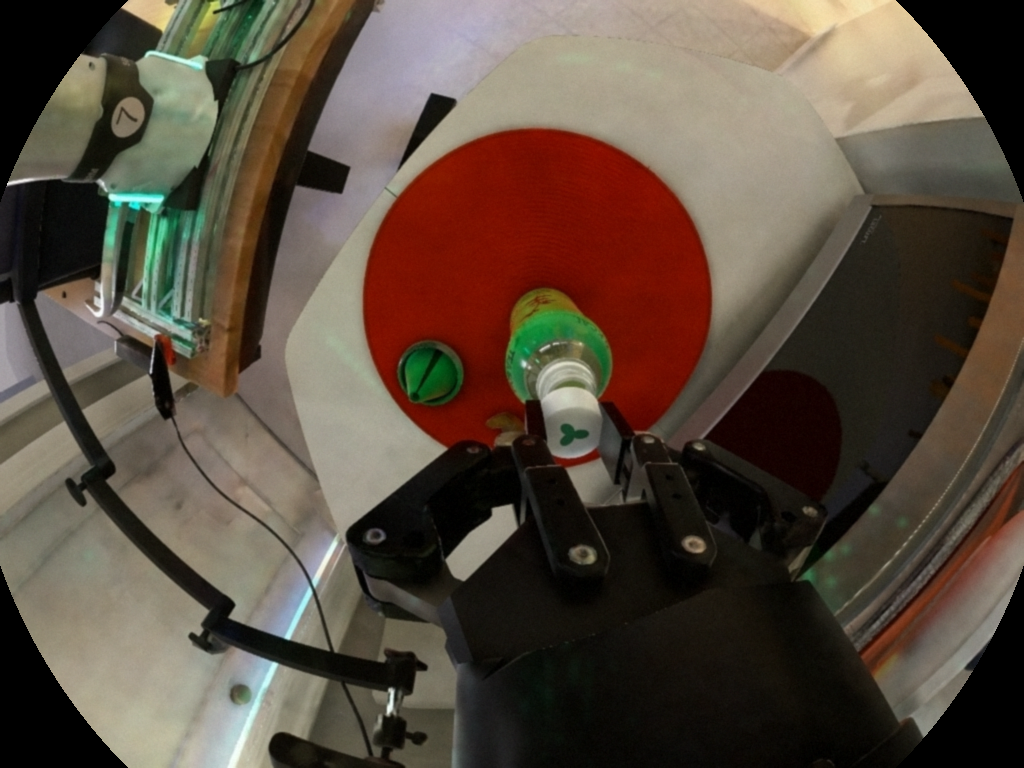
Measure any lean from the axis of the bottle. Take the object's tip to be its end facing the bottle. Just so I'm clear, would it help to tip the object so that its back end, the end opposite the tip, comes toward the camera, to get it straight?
Yes
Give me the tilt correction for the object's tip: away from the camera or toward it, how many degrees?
Away from the camera, 11°
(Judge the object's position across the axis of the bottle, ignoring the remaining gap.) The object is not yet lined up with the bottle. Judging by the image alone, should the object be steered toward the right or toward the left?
Toward the right
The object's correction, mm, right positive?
3 mm
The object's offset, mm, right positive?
-3 mm
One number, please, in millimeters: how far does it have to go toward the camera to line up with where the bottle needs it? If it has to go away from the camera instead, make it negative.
+2 mm
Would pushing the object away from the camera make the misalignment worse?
Yes
